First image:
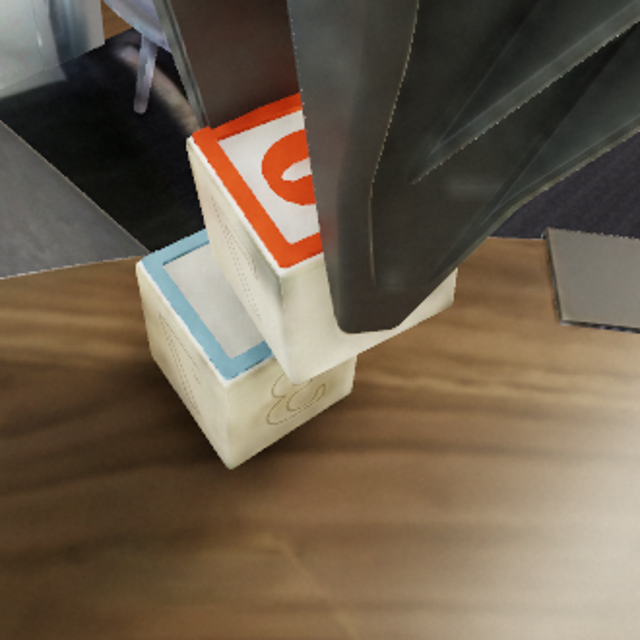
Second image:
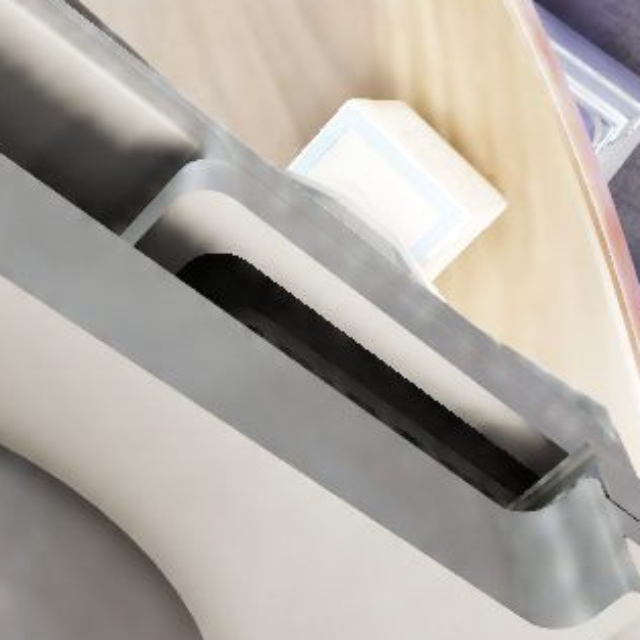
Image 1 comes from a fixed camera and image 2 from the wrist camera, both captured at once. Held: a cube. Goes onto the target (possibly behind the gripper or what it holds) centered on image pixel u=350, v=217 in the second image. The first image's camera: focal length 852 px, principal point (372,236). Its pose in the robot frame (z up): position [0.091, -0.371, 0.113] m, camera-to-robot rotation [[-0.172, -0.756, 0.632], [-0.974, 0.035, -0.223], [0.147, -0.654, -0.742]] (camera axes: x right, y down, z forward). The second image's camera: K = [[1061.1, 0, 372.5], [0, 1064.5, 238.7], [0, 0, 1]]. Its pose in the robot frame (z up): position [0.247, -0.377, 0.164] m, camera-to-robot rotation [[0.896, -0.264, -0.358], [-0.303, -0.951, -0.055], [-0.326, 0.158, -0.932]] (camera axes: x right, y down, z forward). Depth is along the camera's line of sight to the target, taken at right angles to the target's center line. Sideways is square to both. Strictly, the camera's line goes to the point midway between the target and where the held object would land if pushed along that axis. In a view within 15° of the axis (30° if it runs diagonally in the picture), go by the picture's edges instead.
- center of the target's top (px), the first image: (250,280)
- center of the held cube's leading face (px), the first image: (331,281)
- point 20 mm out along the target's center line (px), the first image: (255,200)
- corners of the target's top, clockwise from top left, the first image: (134,257), (270,197), (365,303), (225,380)
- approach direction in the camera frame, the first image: [-0.15, 0.65, 0.74]
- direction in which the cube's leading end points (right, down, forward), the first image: [-0.04, 0.64, 0.77]
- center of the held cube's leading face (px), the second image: (343,301)
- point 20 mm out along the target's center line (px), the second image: (305,236)
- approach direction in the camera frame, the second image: [0.33, -0.16, 0.93]
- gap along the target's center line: 4.1 mm
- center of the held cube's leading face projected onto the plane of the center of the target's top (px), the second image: (352,296)
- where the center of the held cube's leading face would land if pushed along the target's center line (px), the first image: (328,296)
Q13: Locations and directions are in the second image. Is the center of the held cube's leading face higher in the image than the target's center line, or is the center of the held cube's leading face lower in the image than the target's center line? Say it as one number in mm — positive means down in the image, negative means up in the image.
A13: 12.0
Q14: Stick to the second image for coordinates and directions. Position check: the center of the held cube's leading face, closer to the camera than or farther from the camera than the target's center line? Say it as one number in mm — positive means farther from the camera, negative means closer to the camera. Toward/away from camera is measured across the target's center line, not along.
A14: 6.3
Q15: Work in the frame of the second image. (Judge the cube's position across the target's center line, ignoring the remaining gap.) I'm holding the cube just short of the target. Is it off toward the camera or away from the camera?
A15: It's off away from the camera.
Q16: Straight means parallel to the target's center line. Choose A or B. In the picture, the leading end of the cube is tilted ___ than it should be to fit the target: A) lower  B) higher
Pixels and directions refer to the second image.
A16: A
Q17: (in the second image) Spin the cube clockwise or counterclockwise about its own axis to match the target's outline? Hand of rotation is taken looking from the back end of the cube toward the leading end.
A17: counterclockwise
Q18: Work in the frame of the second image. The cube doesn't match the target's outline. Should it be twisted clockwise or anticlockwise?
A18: anticlockwise
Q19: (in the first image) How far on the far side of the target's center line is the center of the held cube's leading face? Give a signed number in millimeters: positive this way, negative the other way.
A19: -1.4
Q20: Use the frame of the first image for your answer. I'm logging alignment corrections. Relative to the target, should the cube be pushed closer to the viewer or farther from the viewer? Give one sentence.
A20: It should be pushed farther from the viewer.
